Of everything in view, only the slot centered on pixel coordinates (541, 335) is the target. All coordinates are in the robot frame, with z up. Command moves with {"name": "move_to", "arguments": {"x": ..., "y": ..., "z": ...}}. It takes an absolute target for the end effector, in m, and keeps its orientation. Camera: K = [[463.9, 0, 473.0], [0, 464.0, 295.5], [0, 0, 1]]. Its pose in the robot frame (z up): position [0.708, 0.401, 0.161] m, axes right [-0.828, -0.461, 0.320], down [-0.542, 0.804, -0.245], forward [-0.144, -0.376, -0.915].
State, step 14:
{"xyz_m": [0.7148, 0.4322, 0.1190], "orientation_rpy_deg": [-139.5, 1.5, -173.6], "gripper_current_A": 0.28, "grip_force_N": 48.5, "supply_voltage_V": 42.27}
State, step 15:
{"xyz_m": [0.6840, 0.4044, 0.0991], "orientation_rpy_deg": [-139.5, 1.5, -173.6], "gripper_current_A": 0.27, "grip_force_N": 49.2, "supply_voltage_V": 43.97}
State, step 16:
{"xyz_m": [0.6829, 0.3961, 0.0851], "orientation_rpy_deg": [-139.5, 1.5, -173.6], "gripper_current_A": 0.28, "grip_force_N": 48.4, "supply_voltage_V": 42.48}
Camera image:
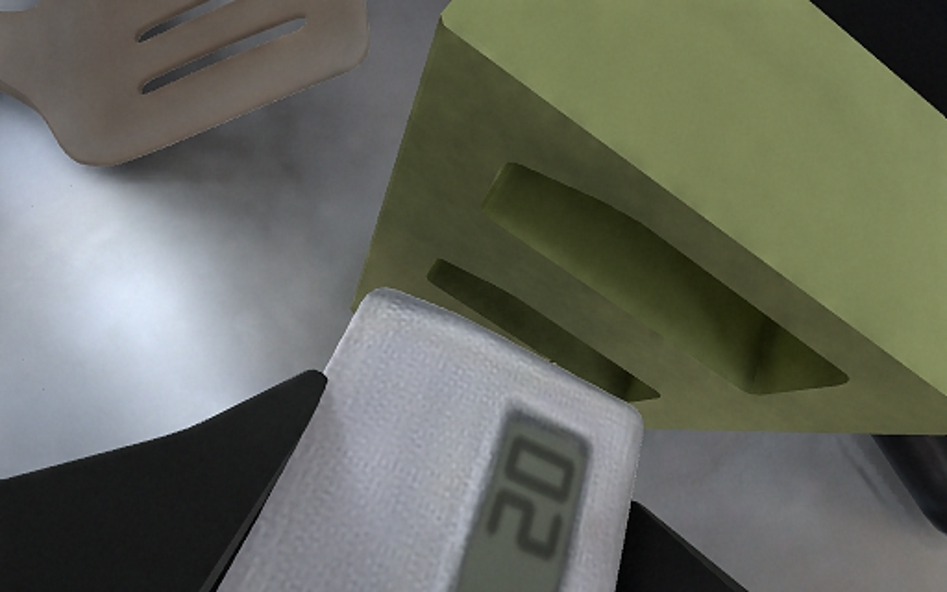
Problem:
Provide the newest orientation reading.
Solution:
[-139.5, 1.5, -173.6]

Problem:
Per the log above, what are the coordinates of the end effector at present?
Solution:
[0.6829, 0.3961, 0.0851]

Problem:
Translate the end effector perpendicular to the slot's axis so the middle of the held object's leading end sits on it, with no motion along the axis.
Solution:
{"name": "move_to", "arguments": {"x": 0.6753, "y": 0.3961, "z": 0.0744}}

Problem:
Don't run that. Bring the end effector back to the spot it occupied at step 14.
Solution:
{"name": "move_to", "arguments": {"x": 0.7148, "y": 0.4322, "z": 0.1190}}

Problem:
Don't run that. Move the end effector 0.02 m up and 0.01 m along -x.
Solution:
{"name": "move_to", "arguments": {"x": 0.6729, "y": 0.3961, "z": 0.1051}}
